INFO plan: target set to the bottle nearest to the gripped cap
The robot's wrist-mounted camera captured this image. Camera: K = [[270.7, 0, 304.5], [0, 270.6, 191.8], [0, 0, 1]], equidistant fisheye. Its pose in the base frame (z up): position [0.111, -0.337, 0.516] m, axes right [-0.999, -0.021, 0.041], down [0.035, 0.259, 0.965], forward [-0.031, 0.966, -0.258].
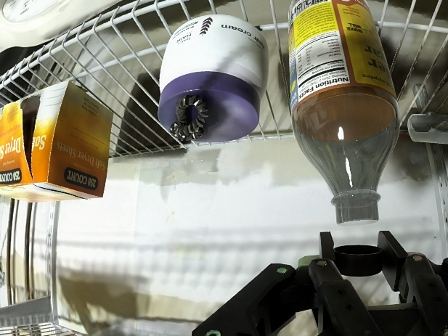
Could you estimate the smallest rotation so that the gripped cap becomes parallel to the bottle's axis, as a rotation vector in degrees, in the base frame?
[15, -2, 0]
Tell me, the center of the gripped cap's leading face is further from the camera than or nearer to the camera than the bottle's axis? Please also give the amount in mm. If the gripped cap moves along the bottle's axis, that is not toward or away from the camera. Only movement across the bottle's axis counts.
Unclear from this view: probably between 4.0 mm nearer and 14.0 mm further. I'd look again from closer, or from another side.
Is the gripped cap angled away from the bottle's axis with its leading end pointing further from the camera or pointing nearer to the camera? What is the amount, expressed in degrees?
nearer, 13.9°
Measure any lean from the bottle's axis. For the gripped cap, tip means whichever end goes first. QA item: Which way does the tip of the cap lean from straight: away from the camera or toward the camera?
The tip leans 13.9° toward the camera.
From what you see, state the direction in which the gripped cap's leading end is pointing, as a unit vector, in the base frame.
[-0.03, -0.25, -0.97]
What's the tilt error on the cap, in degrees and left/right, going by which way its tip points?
4.9° right
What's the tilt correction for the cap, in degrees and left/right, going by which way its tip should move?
4.9° left
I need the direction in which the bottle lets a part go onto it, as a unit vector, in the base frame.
[0.00, 0.00, -1.00]
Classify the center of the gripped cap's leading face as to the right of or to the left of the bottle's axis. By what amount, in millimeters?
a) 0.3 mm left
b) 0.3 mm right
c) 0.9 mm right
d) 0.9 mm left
d
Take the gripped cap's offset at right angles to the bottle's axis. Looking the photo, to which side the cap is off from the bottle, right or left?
Left
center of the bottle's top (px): (357, 223)
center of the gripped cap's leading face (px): (358, 249)
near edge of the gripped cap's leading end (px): (357, 255)
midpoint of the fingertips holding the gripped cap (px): (354, 245)
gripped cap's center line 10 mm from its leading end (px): (357, 265)
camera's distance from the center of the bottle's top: 15.5 cm
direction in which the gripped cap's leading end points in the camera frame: [0.00, -1.00, 0.01]
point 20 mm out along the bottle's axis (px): (360, 258)
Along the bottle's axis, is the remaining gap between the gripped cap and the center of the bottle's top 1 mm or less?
no
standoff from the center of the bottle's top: 14.5 mm
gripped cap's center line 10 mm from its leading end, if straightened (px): (359, 266)
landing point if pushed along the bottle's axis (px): (356, 225)
